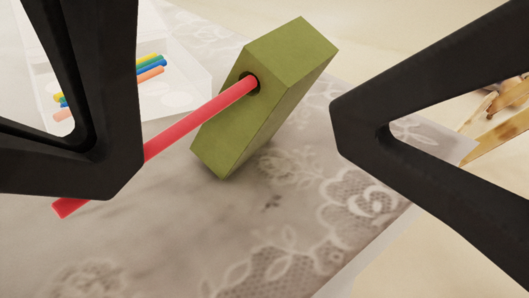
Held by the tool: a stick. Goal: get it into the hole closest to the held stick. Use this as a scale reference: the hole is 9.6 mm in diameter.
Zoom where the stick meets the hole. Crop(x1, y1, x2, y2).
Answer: crop(190, 30, 290, 130)
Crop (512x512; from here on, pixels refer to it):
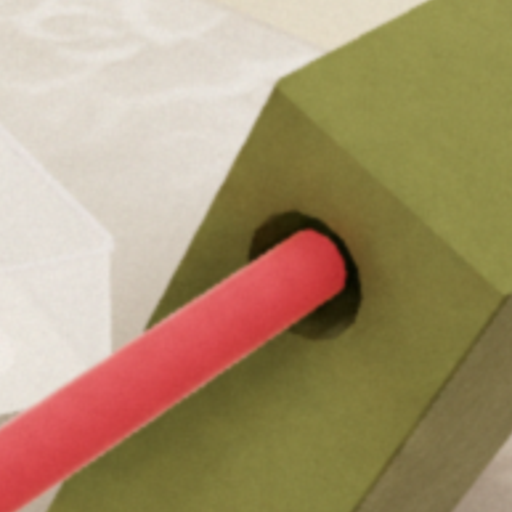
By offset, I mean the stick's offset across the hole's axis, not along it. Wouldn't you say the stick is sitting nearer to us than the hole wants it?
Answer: Yes
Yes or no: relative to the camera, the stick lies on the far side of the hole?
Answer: No
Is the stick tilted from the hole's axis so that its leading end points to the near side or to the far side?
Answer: near side
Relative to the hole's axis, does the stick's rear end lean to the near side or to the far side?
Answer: far side
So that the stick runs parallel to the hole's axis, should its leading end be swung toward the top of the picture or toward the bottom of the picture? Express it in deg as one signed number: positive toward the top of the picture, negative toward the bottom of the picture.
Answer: -1
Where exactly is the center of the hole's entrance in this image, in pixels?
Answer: (304, 276)
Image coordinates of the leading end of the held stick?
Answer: (322, 259)
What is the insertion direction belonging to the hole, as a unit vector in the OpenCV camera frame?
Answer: [0.54, -0.48, 0.69]
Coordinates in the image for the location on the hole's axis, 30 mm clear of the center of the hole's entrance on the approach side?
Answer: (19, 461)
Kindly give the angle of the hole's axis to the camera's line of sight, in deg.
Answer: 42°
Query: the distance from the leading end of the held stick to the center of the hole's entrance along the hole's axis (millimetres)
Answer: 1 mm
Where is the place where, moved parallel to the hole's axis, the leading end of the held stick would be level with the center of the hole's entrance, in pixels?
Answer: (327, 256)
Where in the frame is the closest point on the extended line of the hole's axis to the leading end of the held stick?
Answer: (299, 280)
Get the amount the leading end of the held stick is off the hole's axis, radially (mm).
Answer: 3 mm
